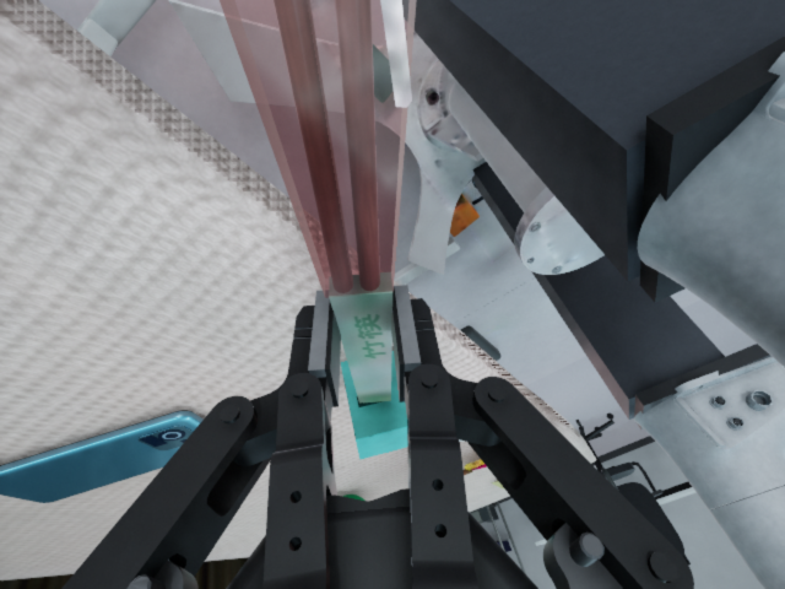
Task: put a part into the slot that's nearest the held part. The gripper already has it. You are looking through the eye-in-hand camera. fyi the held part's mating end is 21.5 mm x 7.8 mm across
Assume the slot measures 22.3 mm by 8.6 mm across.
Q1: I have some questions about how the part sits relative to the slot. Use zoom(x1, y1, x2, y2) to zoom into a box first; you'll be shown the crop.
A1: zoom(330, 320, 460, 450)
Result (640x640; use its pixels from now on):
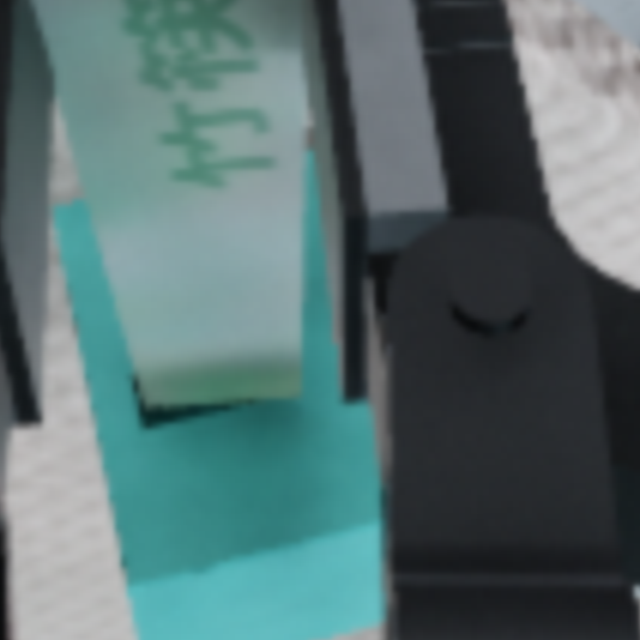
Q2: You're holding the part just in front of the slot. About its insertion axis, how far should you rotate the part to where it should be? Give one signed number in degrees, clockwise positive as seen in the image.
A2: -9.9°
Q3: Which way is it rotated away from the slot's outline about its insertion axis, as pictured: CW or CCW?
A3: CW
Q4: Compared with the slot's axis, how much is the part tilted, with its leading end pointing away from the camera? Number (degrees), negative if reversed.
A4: 11.5
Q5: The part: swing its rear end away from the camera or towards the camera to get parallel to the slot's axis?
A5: away
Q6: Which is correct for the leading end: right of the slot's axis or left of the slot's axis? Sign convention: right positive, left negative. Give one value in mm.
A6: 1.1
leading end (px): [221, 374]
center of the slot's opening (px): [214, 382]
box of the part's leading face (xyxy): [143, 340, 300, 409]
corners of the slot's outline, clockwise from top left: [130, 373], [283, 336], [298, 391], [142, 430]
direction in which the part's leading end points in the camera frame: [-0.01, 0.46, 0.89]
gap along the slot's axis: 3.0 mm
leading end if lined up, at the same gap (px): [213, 373]
